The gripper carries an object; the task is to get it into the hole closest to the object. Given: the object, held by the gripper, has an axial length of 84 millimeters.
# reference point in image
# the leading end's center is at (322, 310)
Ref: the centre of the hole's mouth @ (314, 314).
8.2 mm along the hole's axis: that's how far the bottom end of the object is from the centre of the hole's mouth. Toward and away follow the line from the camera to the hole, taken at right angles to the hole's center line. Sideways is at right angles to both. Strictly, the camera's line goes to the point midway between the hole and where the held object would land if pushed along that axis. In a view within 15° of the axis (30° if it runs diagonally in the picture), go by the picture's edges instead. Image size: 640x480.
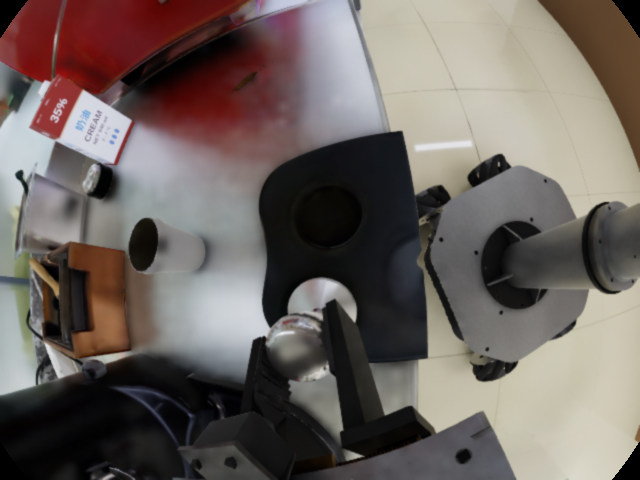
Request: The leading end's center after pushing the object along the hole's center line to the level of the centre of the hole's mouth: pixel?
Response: (324, 309)
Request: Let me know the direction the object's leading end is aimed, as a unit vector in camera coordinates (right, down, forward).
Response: [0.17, -0.04, 0.98]
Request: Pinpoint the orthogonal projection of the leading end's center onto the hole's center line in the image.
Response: (311, 315)
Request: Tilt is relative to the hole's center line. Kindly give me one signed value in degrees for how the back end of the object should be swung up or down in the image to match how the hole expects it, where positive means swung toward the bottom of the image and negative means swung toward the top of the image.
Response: -13°
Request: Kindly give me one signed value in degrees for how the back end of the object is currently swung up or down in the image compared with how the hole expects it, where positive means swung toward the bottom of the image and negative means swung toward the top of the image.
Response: +13°
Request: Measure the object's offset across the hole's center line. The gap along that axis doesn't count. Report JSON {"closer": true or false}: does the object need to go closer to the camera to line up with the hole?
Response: {"closer": false}
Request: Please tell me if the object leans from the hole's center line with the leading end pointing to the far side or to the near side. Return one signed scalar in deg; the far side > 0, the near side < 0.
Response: 1
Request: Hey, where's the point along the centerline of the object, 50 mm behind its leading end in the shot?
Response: (310, 333)
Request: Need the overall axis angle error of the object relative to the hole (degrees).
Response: 13°
